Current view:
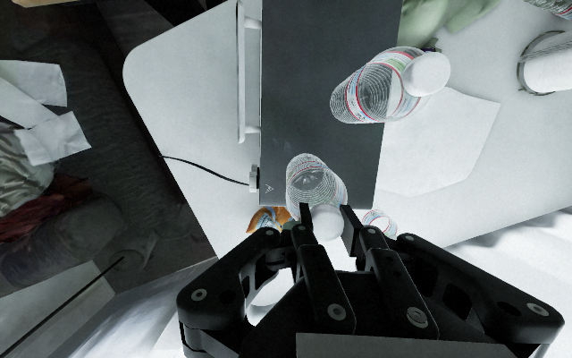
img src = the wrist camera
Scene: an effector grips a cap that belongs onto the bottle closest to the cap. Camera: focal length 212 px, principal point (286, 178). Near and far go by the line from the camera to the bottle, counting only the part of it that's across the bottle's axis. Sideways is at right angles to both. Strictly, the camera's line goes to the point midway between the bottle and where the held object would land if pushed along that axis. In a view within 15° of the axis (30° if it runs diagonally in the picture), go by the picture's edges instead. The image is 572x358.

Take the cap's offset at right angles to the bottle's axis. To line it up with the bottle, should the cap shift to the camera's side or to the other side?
the other side
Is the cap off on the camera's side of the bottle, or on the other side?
the camera's side
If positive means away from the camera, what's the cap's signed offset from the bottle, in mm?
-3.5 mm
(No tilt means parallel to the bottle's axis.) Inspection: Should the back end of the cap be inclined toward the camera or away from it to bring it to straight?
The back end should be inclined 9° toward the camera.
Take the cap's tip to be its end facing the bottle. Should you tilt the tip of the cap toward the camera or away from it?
away
